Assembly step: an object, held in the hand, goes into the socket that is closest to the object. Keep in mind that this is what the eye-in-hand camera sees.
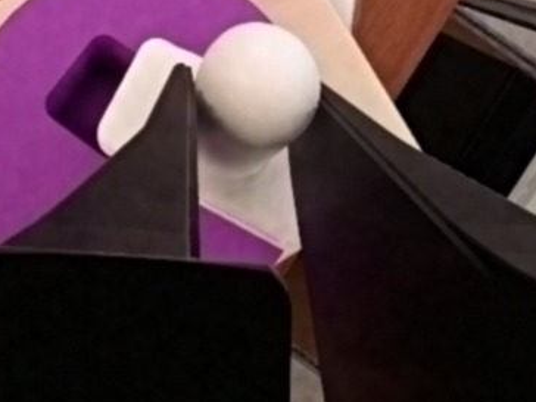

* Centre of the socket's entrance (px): [142, 118]
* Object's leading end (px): [217, 141]
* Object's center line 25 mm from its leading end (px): [237, 114]
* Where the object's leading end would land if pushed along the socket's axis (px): [195, 178]
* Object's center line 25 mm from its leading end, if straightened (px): [238, 107]
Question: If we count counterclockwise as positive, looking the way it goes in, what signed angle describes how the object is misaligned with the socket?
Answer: 8°
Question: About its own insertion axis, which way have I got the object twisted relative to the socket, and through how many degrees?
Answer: Counterclockwise, through 8 degrees.
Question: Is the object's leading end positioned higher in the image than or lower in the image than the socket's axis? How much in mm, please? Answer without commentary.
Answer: Lower, 15.0 mm
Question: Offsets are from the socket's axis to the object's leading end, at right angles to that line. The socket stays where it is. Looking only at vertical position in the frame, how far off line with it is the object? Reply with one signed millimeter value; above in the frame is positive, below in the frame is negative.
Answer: -15.0 mm
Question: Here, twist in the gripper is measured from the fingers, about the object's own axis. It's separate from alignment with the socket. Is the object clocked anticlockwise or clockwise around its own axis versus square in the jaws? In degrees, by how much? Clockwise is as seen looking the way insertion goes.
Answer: Clockwise, 22°
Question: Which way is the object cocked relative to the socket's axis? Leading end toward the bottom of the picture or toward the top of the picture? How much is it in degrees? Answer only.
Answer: Up, 3°
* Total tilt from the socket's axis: 3°
